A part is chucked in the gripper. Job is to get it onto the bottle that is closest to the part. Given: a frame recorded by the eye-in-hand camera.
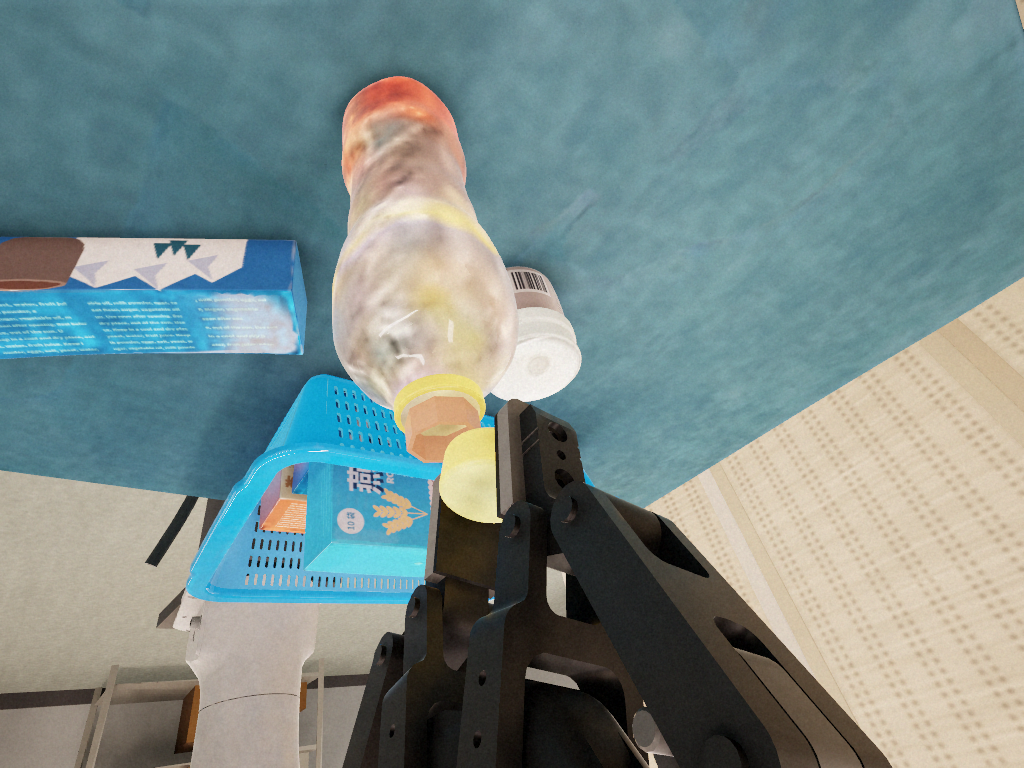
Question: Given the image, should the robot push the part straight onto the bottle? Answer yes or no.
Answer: No. Swing the part's rear end 13° right and 11° to the far side, pivoting on its leading end. Move the part 13.6 mm left. Then slide it straight on.
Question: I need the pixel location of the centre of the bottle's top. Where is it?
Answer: [445, 443]
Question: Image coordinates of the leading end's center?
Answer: [492, 458]
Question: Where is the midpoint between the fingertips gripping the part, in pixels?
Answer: [498, 465]
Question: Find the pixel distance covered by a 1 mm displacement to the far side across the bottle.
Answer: 1.8
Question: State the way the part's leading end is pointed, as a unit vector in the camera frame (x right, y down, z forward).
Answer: [0.04, -0.65, 0.76]
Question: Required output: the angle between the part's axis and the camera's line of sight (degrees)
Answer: 49
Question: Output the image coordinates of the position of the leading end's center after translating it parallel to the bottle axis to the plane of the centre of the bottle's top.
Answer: [487, 434]
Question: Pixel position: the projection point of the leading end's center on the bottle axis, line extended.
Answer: [448, 467]
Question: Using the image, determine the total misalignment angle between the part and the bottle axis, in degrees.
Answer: 17
